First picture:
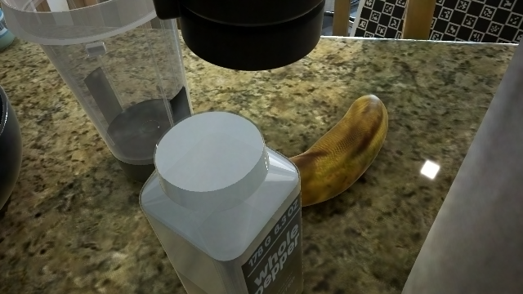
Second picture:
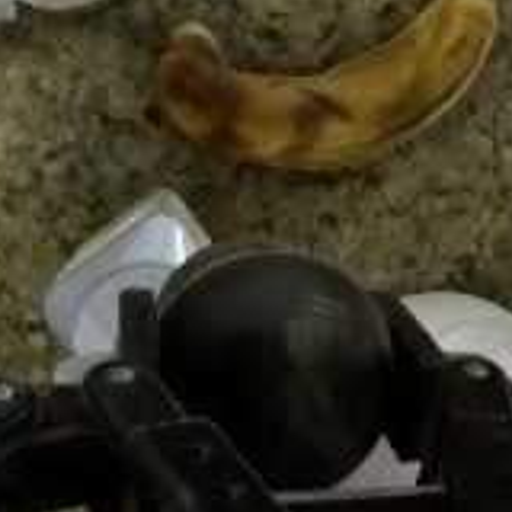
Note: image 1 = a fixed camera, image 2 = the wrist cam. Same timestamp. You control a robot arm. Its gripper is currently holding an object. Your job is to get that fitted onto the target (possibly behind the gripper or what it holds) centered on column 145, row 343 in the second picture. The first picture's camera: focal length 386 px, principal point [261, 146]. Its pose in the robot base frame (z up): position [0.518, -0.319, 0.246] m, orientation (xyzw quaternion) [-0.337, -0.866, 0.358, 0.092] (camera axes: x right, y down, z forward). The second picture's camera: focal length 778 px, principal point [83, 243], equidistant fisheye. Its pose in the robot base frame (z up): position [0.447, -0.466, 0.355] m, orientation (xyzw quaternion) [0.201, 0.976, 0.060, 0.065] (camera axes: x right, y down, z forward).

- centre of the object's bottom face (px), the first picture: [251, 27]
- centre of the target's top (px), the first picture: [208, 146]
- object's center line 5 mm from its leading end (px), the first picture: [251, 14]
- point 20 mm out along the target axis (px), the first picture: [197, 106]
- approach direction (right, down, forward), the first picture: [0.08, 0.68, 0.73]
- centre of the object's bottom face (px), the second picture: [247, 334]
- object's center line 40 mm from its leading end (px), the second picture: [282, 405]
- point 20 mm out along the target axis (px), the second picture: [143, 363]
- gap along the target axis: 0.0369 m
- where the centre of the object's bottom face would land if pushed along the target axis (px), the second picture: [233, 300]
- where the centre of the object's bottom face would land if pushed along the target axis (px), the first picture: [260, 109]

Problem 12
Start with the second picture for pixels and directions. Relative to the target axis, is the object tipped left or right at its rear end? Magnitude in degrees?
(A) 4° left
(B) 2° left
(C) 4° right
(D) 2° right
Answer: C

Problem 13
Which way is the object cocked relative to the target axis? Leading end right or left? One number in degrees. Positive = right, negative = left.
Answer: -4

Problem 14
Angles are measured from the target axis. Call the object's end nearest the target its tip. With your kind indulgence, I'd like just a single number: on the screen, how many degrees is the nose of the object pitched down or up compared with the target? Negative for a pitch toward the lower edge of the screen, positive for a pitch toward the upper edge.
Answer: +5°

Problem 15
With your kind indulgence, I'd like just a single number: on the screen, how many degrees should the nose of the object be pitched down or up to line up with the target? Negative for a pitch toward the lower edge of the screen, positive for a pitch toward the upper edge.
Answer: -5°

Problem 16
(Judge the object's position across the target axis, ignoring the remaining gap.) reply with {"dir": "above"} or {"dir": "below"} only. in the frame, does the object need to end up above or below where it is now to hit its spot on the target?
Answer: {"dir": "below"}

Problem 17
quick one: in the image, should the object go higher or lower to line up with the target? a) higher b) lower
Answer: b

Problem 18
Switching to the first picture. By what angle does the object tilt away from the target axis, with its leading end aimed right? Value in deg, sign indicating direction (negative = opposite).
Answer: -5

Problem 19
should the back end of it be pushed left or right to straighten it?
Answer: left

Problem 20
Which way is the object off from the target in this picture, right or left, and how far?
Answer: Right, 22.8 mm
